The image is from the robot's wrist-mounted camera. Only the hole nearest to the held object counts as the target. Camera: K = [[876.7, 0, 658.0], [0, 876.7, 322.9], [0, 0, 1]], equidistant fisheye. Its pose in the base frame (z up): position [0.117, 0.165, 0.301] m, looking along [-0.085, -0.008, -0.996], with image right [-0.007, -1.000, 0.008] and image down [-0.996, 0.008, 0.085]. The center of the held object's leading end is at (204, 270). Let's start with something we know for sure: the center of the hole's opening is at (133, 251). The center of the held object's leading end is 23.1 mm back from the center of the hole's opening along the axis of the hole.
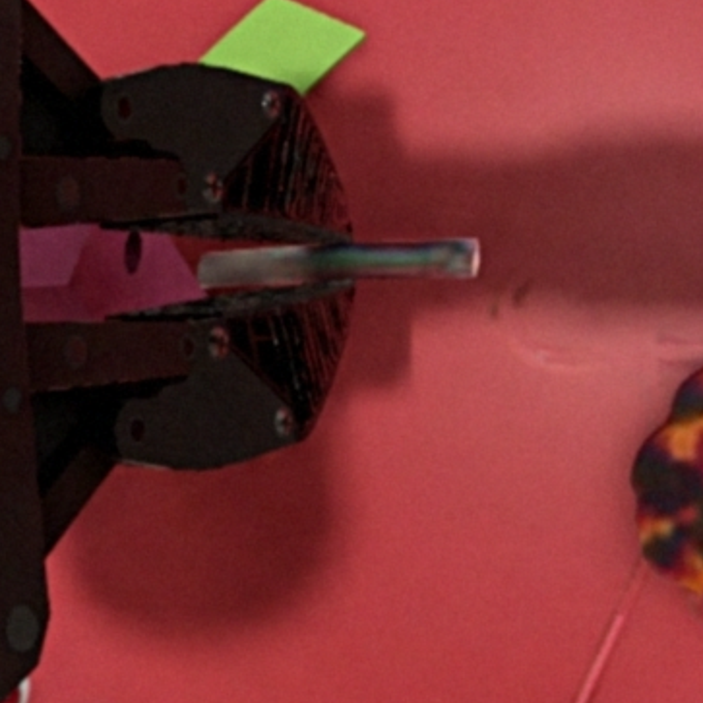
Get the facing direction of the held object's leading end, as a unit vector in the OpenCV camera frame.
[-0.99, 0.02, 0.10]

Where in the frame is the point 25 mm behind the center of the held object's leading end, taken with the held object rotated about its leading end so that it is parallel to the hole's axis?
(292, 267)

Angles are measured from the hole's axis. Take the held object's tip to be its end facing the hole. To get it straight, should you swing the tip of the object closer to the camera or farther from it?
closer

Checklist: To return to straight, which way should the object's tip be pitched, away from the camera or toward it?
The tip should be pitched 6° toward the camera.

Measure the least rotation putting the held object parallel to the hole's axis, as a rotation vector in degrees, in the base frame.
[6, 0, -1]

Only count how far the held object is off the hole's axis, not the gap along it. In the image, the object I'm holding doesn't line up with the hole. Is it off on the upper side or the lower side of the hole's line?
lower

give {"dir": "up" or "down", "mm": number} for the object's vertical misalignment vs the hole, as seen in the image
{"dir": "down", "mm": 5.4}

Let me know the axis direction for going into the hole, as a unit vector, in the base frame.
[0.00, 1.00, 0.00]

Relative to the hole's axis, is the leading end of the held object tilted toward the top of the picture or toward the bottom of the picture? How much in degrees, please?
1 degree down

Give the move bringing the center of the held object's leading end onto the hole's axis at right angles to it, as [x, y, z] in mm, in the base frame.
[5.4, 0.0, -1.7]

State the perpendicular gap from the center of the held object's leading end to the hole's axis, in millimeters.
5.7
